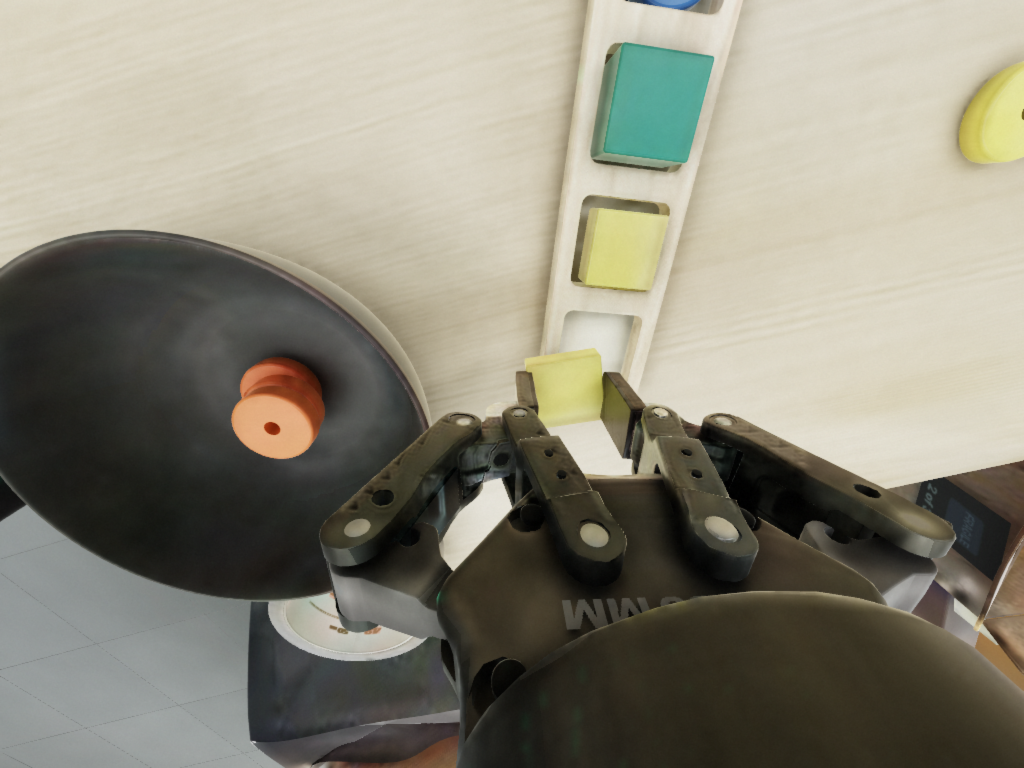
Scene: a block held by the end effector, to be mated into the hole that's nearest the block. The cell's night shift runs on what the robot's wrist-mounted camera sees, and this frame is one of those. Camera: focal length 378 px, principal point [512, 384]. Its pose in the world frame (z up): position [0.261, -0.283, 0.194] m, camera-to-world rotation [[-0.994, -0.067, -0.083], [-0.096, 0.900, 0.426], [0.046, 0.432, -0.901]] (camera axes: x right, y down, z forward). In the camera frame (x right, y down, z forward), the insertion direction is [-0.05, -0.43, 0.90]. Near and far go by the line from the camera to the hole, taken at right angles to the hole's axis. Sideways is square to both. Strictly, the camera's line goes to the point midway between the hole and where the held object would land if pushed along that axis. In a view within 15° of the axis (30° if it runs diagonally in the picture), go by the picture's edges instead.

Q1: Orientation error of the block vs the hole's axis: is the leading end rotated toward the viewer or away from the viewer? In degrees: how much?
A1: away, 2°
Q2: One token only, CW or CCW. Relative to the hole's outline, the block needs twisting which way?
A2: CW
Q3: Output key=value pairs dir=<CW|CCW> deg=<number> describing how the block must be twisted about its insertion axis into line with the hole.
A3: dir=CW deg=14
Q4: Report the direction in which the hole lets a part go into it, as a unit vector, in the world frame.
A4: [0.00, 0.00, -1.00]
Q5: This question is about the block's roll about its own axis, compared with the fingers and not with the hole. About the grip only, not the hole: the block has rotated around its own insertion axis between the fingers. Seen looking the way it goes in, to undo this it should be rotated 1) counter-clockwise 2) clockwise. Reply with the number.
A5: 2
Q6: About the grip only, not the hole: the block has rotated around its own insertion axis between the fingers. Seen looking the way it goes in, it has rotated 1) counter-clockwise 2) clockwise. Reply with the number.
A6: 1
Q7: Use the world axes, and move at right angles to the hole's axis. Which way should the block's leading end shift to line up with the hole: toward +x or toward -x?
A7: -x
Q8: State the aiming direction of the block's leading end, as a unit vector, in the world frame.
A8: [-0.02, 0.03, -1.00]
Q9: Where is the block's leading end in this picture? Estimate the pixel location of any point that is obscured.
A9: [563, 384]
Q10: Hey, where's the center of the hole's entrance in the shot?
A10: [597, 350]
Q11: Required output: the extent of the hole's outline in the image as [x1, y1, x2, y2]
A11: [553, 309, 644, 387]
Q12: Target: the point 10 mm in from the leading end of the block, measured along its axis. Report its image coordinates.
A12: [566, 393]
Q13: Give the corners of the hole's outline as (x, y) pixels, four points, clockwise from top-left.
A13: [565, 309], [644, 316], [626, 387], [553, 382]
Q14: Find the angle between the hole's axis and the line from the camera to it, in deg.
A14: 26°
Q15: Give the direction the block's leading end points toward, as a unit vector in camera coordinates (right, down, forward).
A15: [-0.03, -0.40, 0.92]
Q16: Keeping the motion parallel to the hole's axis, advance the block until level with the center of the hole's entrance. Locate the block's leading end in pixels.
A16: [556, 366]
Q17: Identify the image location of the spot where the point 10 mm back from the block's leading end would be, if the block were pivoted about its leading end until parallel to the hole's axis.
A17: [566, 394]
